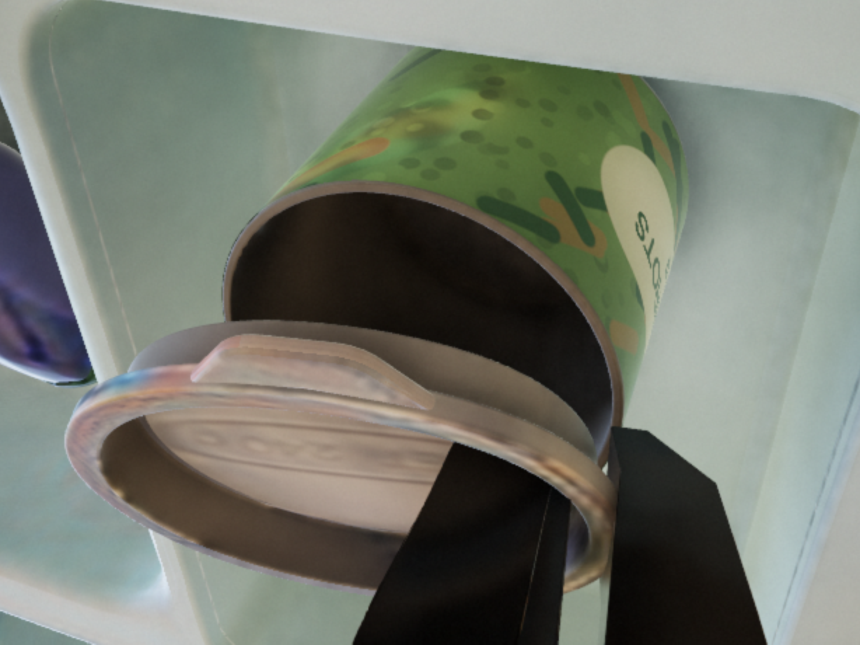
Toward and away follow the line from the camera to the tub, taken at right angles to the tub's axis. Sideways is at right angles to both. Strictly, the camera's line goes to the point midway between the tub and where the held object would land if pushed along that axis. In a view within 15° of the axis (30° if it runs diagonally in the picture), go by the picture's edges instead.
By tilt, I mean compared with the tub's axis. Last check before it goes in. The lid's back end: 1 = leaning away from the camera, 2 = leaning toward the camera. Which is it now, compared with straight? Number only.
1
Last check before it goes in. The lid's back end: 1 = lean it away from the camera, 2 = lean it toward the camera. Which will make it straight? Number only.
2
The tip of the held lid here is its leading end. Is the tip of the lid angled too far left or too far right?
Too far left
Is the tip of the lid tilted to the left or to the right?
The tip is tilted to the left.
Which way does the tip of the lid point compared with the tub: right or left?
Left
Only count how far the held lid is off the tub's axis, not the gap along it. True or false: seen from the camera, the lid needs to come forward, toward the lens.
False
